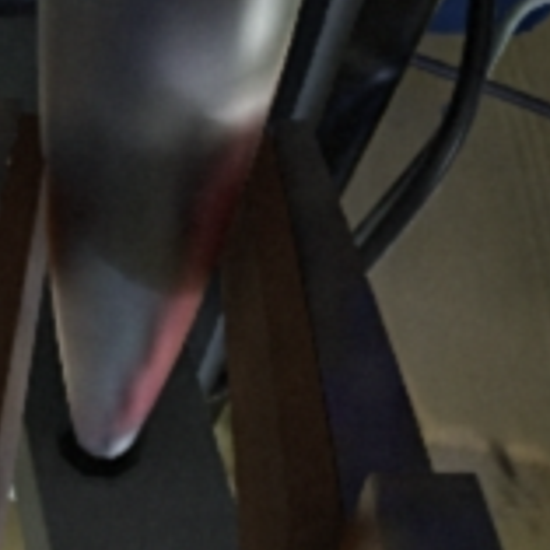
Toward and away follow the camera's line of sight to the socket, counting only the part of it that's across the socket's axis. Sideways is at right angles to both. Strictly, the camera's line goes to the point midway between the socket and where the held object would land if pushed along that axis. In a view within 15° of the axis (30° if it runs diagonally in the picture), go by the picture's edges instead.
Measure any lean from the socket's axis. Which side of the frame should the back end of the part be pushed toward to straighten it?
Right
